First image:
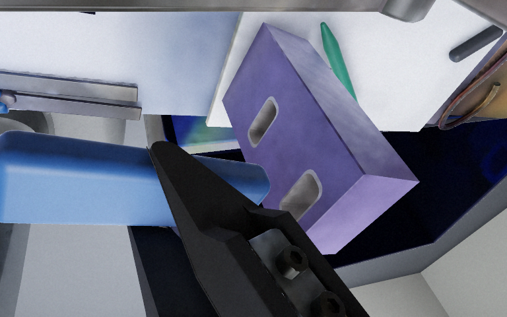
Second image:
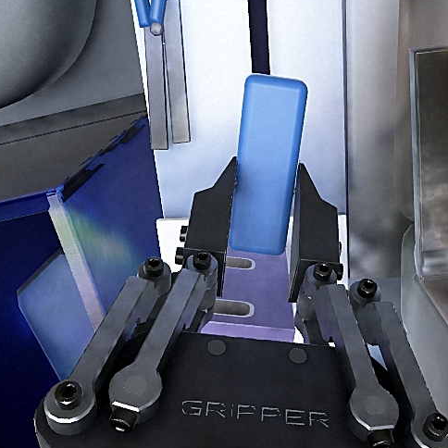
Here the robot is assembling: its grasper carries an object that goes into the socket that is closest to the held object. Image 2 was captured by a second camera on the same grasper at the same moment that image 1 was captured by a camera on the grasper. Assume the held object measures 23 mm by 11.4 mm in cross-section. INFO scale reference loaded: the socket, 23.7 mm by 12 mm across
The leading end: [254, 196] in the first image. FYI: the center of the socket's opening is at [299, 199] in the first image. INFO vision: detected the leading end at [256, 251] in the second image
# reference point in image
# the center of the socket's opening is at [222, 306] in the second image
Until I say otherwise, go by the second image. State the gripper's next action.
Move the object 11 mm left and 9 mm away from the camera. Then slide it straight in.
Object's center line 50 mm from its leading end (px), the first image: [83, 183]
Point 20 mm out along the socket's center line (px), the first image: [258, 196]
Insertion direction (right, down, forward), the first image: [0.83, 0.12, 0.54]
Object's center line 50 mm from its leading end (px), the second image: [272, 126]
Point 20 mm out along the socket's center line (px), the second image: [226, 264]
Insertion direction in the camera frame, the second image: [-0.12, 0.93, 0.34]
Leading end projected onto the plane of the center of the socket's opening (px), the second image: [247, 320]
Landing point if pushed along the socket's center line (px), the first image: [325, 201]
